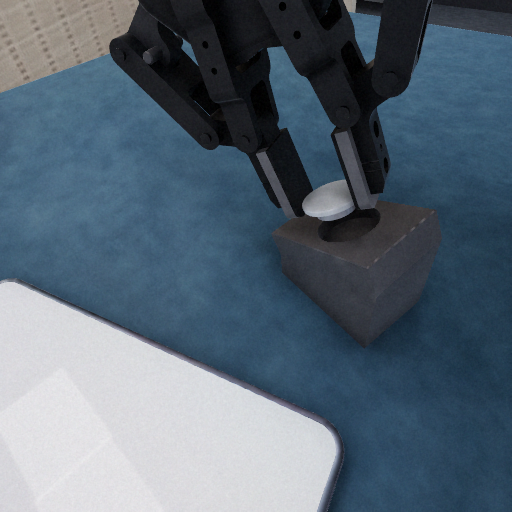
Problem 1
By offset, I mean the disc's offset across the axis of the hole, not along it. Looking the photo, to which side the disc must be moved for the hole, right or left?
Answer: Right
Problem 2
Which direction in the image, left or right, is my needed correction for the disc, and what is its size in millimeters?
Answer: Right, 3.0 mm
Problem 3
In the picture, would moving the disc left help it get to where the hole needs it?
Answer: No
